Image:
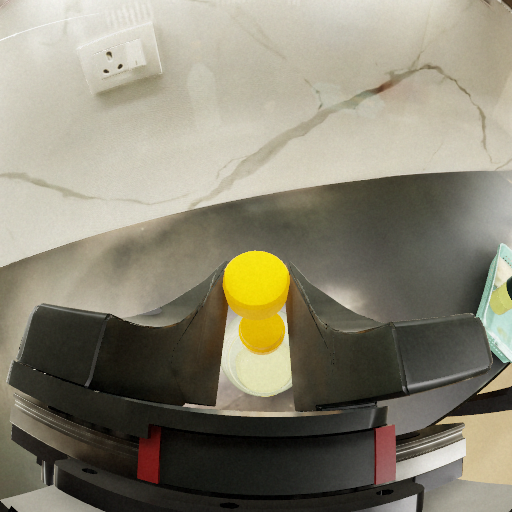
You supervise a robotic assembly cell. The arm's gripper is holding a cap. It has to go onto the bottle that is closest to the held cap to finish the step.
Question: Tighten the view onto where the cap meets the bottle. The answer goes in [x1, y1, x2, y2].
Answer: [190, 230, 340, 380]
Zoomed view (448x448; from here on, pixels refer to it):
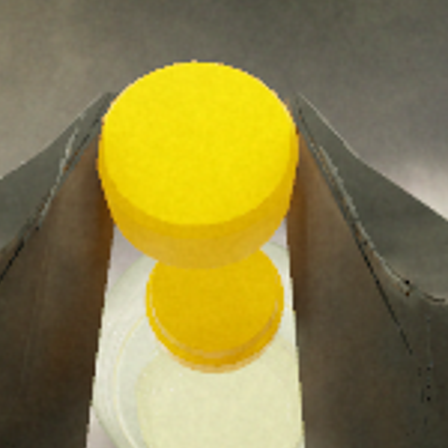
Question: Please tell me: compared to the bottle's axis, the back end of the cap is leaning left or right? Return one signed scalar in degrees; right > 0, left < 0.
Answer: 1
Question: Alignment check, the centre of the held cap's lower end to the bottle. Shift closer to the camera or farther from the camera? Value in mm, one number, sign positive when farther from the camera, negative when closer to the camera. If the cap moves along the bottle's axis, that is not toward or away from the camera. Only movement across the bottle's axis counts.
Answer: -10
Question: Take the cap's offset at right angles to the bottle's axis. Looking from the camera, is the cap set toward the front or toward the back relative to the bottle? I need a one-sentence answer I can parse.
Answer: It is set toward the back.
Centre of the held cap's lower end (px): (198, 183)
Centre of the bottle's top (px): (214, 289)
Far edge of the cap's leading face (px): (193, 105)
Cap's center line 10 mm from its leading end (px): (197, 156)
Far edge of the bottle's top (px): (210, 229)
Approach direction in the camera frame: [0.03, 0.54, 0.84]
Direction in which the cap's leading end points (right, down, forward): [0.02, 0.57, 0.82]
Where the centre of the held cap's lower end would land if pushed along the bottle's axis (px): (203, 246)
